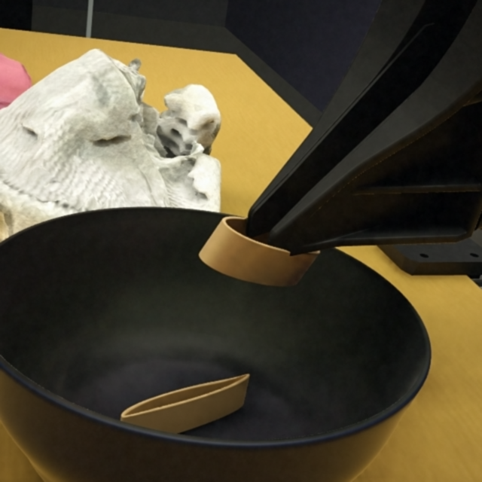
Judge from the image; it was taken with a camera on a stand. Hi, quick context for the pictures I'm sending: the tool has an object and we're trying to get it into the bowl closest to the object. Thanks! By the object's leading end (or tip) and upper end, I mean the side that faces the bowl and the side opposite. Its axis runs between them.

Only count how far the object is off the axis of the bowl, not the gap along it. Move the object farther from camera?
Yes
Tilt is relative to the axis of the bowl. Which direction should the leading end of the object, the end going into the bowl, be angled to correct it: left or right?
right
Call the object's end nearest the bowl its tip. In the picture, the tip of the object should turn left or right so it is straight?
right
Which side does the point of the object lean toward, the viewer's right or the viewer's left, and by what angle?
The viewer's left, 23.8°
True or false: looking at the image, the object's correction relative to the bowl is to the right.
False
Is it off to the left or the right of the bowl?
right
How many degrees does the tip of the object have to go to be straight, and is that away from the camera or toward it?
3.4°, away from the camera
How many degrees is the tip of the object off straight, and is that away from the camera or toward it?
3.4°, toward the camera
